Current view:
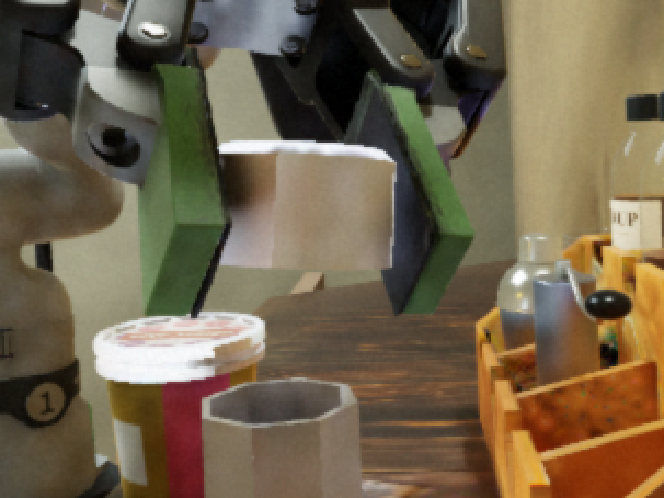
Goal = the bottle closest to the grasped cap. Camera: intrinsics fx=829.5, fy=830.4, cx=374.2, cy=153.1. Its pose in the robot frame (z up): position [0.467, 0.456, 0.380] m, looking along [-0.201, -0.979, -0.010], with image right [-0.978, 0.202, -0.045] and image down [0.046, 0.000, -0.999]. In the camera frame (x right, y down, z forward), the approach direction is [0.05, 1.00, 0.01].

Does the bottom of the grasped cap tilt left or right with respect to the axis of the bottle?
Left
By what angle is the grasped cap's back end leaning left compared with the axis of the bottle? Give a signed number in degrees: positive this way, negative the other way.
-5.2
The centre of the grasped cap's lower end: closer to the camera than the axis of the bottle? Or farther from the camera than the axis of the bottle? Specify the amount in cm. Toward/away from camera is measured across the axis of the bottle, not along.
Farther, 0.53 cm
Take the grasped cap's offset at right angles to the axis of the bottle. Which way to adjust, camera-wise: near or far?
Near.
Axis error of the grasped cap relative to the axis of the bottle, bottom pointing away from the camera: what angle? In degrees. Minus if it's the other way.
-4.7
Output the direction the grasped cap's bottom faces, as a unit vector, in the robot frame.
[0.10, 0.07, -0.99]
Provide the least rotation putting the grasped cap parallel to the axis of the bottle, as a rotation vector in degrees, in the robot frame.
[-4, 6, 0]
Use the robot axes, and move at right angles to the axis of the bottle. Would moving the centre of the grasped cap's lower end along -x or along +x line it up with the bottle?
+x
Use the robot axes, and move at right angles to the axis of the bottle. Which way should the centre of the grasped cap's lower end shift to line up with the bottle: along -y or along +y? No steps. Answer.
+y
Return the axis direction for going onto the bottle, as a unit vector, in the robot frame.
[0.00, 0.00, -1.00]
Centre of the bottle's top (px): [279, 399]
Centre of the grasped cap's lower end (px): [298, 264]
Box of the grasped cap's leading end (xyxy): [204, 258, 390, 270]
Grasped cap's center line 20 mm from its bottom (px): [303, 151]
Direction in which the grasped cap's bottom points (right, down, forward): [-0.04, 1.00, -0.08]
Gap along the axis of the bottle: 2.21 cm
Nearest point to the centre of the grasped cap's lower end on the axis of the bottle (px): [273, 270]
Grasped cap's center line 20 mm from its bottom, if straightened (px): [293, 151]
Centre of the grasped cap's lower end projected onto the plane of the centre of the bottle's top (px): [304, 388]
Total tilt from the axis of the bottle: 7.0°
